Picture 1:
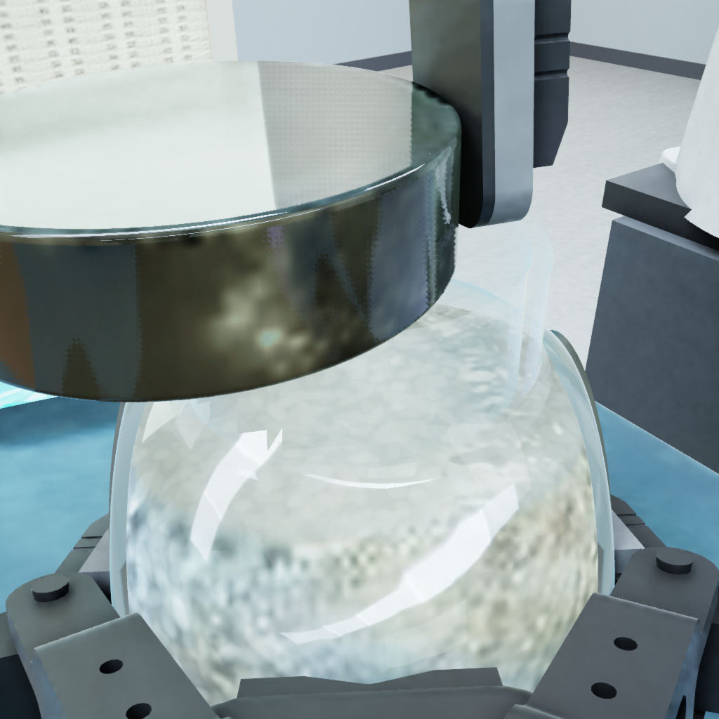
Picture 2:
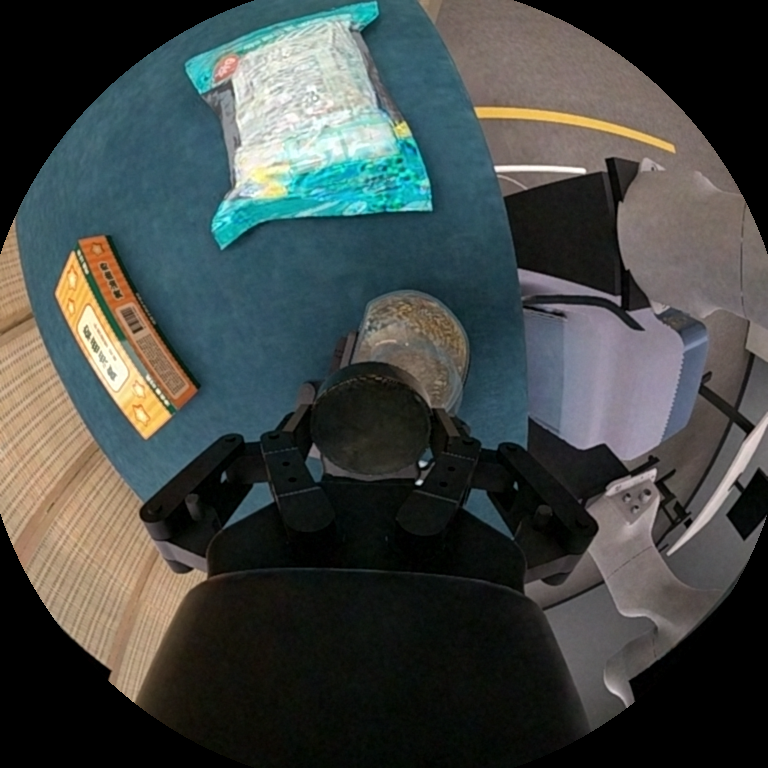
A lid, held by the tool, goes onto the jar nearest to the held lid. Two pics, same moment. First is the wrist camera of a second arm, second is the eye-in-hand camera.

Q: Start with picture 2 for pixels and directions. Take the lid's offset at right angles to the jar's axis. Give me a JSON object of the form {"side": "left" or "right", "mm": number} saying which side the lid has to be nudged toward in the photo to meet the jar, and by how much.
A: {"side": "right", "mm": 22}
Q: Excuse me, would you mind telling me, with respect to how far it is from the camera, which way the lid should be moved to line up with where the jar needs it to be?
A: Nearer the camera
